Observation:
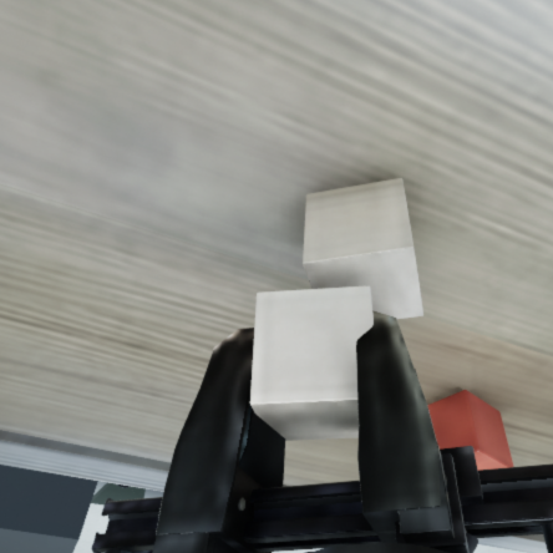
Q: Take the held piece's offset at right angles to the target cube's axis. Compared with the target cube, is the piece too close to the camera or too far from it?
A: Too far
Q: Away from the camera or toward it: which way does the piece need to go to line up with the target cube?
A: toward
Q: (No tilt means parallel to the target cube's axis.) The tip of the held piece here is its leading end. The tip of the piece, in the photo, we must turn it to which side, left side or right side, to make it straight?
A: right
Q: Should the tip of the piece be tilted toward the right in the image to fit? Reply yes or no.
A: yes
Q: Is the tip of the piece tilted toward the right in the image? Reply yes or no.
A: no
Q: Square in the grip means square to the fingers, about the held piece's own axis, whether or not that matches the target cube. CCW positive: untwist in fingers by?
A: +12°
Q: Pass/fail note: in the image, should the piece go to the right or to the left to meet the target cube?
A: To the right
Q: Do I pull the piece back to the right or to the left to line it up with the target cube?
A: right
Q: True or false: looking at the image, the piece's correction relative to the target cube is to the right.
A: True
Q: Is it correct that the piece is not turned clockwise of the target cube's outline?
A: No
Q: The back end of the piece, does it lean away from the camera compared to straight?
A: Yes
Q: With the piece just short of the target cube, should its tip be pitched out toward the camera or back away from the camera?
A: Back away from the camera
